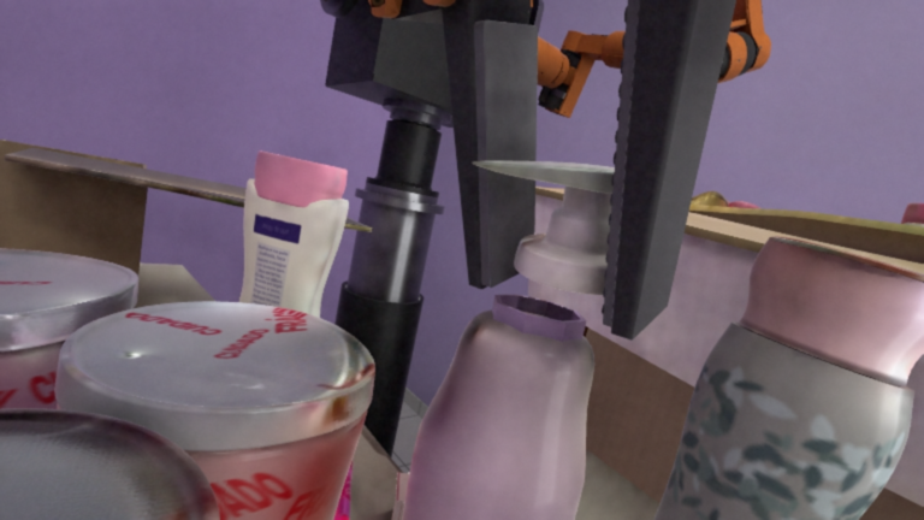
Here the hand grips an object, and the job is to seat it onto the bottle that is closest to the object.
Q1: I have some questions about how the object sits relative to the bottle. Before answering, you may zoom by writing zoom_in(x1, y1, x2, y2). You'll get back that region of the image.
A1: zoom_in(440, 90, 720, 370)
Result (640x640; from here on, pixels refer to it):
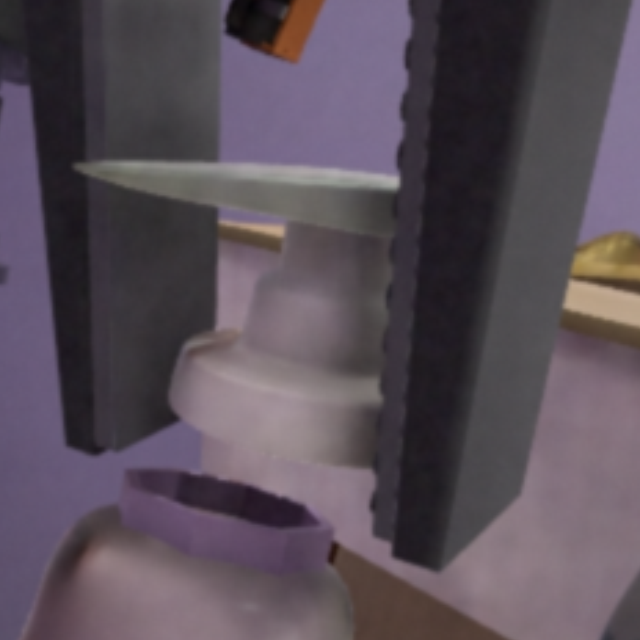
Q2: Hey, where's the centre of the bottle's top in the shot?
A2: (226, 496)
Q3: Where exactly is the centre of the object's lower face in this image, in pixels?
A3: (302, 423)
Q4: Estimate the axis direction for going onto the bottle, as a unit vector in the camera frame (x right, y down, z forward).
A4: [-0.21, 0.97, 0.14]
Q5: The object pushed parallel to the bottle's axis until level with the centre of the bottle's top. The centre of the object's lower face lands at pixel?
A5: (277, 518)
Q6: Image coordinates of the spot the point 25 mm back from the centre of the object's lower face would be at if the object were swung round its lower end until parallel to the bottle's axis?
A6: (357, 206)
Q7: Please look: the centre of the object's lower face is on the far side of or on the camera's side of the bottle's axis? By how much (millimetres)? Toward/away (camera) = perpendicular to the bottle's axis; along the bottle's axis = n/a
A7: camera's side, 5.0 mm
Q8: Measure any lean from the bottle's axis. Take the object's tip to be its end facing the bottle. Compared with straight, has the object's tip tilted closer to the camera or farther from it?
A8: Farther from the camera.
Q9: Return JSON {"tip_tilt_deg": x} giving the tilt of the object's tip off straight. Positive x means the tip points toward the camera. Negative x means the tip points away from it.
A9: {"tip_tilt_deg": -10}
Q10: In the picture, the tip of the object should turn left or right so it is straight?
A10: left
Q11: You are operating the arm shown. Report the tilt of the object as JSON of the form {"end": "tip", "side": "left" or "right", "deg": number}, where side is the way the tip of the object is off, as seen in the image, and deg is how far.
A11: {"end": "tip", "side": "right", "deg": 5}
